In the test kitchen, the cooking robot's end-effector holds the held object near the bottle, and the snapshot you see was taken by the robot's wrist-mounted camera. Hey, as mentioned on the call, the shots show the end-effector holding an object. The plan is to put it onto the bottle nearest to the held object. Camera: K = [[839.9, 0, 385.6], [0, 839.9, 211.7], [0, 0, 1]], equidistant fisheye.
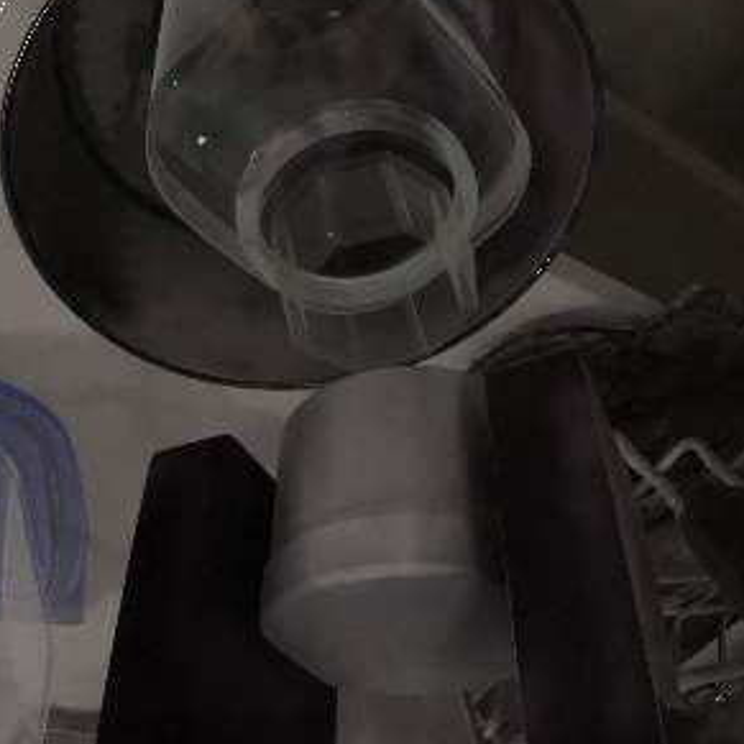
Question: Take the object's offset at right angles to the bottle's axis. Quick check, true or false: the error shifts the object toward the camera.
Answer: False
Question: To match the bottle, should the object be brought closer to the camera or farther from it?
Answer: Closer
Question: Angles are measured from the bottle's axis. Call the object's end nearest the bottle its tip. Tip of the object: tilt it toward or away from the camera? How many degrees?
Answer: Toward, 3°
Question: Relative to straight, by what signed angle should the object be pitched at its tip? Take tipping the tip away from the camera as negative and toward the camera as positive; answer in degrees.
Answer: +3°
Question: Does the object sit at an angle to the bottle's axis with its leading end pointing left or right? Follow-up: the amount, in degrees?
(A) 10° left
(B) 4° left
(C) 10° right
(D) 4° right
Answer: C
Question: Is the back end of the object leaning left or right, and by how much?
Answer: Left, 10°
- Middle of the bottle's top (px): x=382, y=302
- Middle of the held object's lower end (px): x=410, y=452
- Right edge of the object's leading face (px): x=540, y=435
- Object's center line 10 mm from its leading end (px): x=412, y=548
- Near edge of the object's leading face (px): x=388, y=364
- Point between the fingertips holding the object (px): x=392, y=464
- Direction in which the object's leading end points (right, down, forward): [0.00, -0.59, 0.81]
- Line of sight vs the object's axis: 52°
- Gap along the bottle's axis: 0.0090 m
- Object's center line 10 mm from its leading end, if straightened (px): x=434, y=546
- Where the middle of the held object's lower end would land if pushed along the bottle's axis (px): x=391, y=378
